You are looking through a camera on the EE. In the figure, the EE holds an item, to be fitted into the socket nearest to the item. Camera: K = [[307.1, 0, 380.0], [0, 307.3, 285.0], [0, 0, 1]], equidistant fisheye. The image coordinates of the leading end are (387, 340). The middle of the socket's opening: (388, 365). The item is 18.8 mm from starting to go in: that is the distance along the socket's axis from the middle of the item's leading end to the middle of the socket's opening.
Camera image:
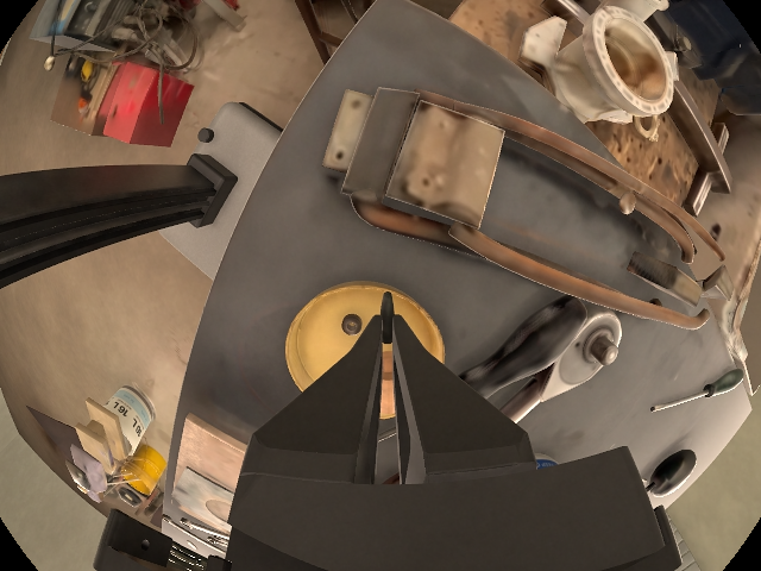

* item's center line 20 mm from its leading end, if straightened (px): (386, 299)
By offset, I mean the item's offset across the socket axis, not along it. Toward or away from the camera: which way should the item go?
Away from the camera
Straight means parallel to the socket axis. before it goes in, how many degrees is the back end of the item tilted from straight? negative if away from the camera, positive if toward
+4.5°
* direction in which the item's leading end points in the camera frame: [0.02, 0.80, 0.60]
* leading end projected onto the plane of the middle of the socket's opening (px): (387, 371)
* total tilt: 4.6 degrees
